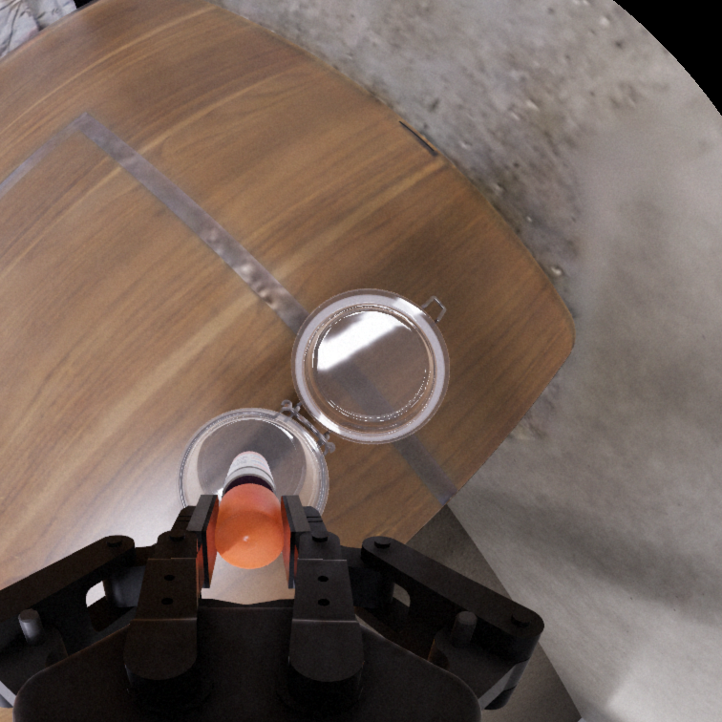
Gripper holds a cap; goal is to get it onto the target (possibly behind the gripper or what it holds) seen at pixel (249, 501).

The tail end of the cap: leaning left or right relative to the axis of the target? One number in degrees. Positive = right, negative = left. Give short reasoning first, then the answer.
Leading end at [250, 512]
20 mm back along its center line: [249, 535]
If it were straight, that would be at [249, 525]
The difference has a component of 0.6 px left
At about 2.6 px/mm, that's 0.6 / 2.6 = 0.2 mm
Its tail end leans asin(0.2 / 20) = 1° that way, so its leading end points right
So: -1

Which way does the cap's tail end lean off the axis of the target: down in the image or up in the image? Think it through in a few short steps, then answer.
Leading end at [250, 512]
20 mm back along its center line: [249, 535]
If it were straight, that would be at [249, 525]
The difference has a component of 10.8 px down in the image
At about 2.46 px/mm, that's 10.8 / 2.46 = 4.4 mm
Its tail end leans asin(4.4 / 20) = 13° that way, so its leading end points up in the image
So: down

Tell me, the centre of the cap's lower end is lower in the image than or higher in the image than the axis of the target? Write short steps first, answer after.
Leading end at [250, 512], target at [249, 501]
Gap along the axis ≈ 4.7 mm
Pushed straight on, it lands at [250, 509]
Its miss has a component of 8.5 px down in the image
Scale that way ≈ 2.17 px/mm
Offset = 8.5 / 2.17 = 3.9 mm
So: lower
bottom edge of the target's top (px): [249, 528]
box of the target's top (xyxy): [221, 473, 277, 527]
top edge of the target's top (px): [248, 473]
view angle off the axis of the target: 13°
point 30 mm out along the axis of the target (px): [248, 519]
